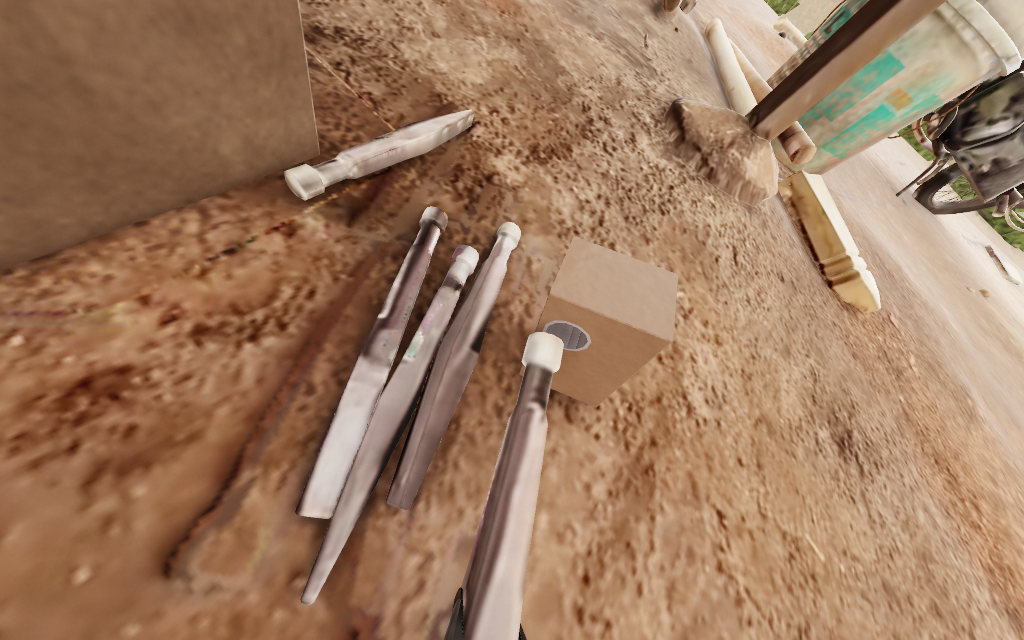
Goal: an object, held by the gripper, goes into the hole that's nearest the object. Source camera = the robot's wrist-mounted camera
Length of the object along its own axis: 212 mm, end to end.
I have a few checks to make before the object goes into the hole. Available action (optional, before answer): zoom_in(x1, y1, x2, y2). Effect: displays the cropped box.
zoom_in(470, 260, 650, 440)
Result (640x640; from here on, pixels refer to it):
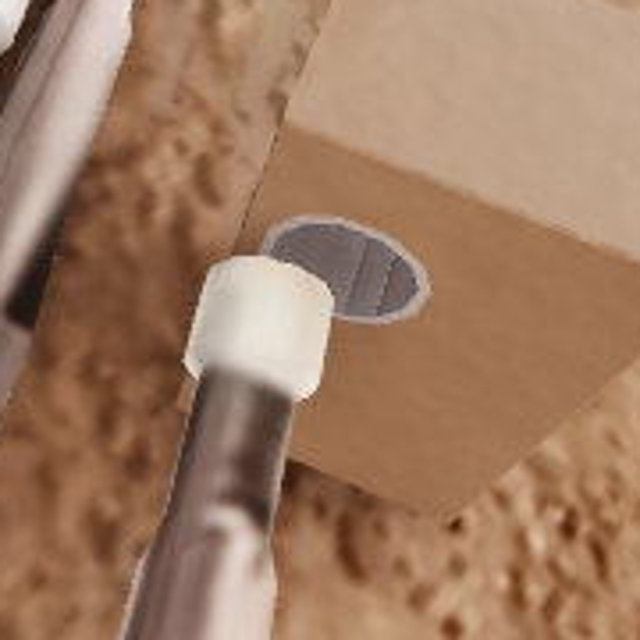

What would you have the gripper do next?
Tilt the object's rear end 8 deg left and 4 deg closer to the camera, pivoting on its leading end. Shift the object 9.9 mm right and 6.3 mm closer to the camera. Then guide it straight in.

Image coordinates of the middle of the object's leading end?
(270, 282)

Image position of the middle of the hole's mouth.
(342, 272)

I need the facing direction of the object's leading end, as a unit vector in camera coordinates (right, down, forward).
[0.25, -0.82, 0.52]

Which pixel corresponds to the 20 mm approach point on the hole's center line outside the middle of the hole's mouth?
(305, 380)

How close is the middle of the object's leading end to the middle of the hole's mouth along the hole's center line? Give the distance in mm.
2.1 mm

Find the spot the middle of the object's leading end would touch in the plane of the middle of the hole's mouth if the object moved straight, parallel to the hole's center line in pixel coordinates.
(274, 271)
